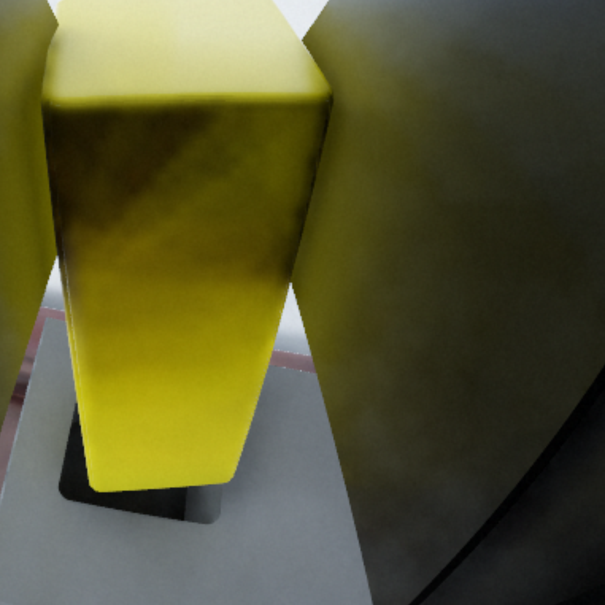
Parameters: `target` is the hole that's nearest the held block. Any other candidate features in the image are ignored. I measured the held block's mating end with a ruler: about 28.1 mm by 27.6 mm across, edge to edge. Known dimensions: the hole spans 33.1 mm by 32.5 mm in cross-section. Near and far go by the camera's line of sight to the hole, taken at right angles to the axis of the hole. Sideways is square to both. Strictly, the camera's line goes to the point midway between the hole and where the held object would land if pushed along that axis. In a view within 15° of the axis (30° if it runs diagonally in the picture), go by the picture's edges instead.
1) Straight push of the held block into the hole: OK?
Not yet. Tilt the held block's rear end 11° right, pivoting on its leading end. Roll it 11° clockwise, as seen from its rear end. Then push it straight in.
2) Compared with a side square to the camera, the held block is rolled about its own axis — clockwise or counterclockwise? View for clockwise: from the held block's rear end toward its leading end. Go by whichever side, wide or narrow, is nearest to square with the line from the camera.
Counterclockwise
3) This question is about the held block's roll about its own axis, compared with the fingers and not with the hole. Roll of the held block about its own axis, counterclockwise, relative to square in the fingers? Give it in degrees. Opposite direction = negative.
7
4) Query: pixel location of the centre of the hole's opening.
(149, 438)
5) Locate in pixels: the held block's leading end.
(156, 427)
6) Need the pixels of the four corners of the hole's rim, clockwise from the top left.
(85, 355), (228, 385), (219, 526), (56, 497)
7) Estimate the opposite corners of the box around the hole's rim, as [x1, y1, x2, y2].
[56, 355, 228, 526]
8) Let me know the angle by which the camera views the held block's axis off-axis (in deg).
30
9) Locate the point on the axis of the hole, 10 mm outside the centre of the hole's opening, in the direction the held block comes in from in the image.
(159, 418)
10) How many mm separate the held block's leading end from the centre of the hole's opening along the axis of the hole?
5.8 mm
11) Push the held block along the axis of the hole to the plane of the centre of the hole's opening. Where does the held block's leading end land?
(150, 438)
